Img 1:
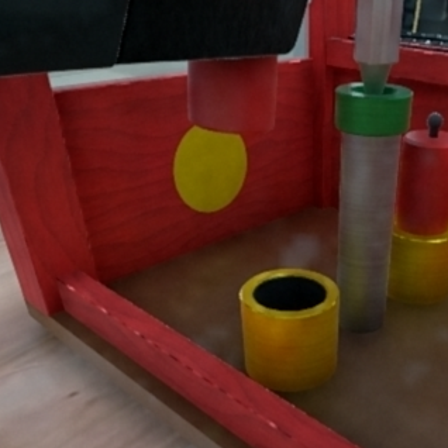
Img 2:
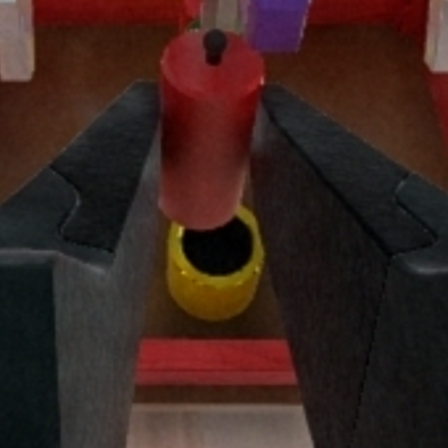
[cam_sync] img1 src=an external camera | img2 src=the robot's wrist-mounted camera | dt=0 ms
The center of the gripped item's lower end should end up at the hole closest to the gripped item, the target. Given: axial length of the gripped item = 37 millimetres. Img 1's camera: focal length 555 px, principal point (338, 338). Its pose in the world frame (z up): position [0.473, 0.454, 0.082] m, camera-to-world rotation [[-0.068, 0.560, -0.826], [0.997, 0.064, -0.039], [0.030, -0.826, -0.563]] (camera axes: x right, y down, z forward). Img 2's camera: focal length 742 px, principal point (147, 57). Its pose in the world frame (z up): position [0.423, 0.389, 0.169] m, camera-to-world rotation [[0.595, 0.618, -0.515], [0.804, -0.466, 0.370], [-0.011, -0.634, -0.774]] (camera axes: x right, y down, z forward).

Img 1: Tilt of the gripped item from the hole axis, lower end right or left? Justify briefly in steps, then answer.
Lower end at (232, 126)
10 mm back along its center line: (233, 59)
If it were straight, that would be at (227, 59)
The difference has a component of 5.9 px right
At about 6.47 px/mm, that's 5.9 / 6.47 = 0.9 mm
Its rear end leans asin(0.9 / 10) = 5° that way, so its lower end points left
=> Left
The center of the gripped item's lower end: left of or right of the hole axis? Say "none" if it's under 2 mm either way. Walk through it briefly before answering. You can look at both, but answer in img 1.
Lower end at (232, 126), hole at (289, 291)
Gap along the axis ≈ 32.3 mm
Pushed straight in, it lands at (244, 294)
Its miss has a component of 45.5 px left
Scale that way ≈ 5.02 px/mm
Offset = 45.5 / 5.02 = 9.1 mm
=> Left
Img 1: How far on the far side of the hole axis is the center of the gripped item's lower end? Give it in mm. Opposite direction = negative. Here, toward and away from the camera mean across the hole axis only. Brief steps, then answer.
Img 1: lower end at (232, 126), hole at (289, 291)
Img 2: lower end at (198, 195), hole at (216, 240)
Let g be the gap along the axis, d the offset away from img 1's camera, and s the offset to the right in img 1
s ≈ -9.1 mm
In img 1 it looks 27.5 mm out along the axis: 0.87 g + 0.49 d + 0.02 s = 27.5
In img 2 it looks -4.1 mm across the axis (right is positive): -0.85 d + 0.53 s = -4.1
Solving: g = 32.3 mm, d = -0.9 mm
=> -0.9
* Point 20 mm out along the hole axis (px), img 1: (287, 195)
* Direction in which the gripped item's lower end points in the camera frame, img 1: [-0.11, 0.85, 0.51]
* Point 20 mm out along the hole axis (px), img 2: (223, 192)
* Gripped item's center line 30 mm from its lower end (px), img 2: (212, 70)
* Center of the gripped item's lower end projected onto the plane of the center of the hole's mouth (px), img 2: (191, 274)
